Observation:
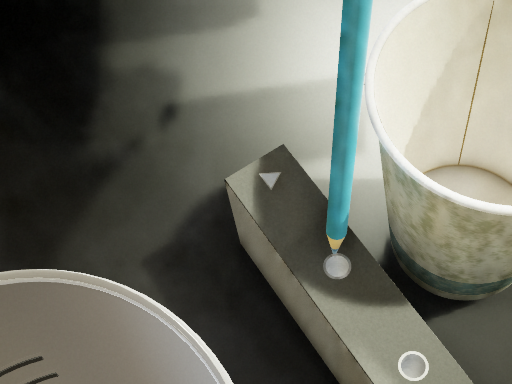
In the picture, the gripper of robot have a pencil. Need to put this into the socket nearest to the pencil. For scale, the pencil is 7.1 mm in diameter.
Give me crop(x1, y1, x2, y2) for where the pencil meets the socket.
crop(280, 210, 380, 310)
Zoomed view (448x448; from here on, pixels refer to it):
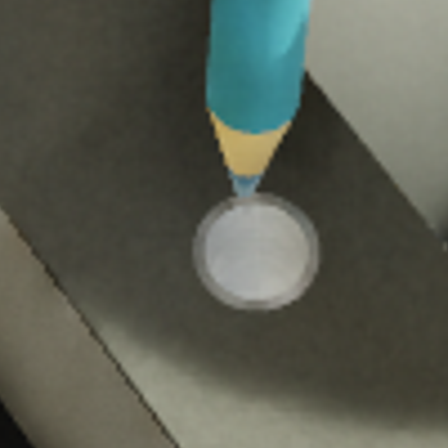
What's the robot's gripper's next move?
Swing the pencil's top 3° left and 8° towards the camera, pivoting on its lower end. Move the pencil 1 mm right and 4 mm towards the camera. Then slide it straight in.
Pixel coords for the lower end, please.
[243, 193]
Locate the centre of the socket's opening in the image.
[256, 251]
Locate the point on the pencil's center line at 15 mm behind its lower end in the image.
[253, 91]
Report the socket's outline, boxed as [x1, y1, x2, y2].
[204, 203, 307, 299]
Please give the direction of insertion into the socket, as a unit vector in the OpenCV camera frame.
[0.09, 0.46, 0.88]
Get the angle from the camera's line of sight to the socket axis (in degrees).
22
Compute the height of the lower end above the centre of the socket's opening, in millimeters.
2
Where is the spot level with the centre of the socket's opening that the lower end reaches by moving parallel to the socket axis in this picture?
[243, 205]
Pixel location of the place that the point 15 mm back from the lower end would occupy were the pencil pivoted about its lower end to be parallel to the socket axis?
[243, 115]
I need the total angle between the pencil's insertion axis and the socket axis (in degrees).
8
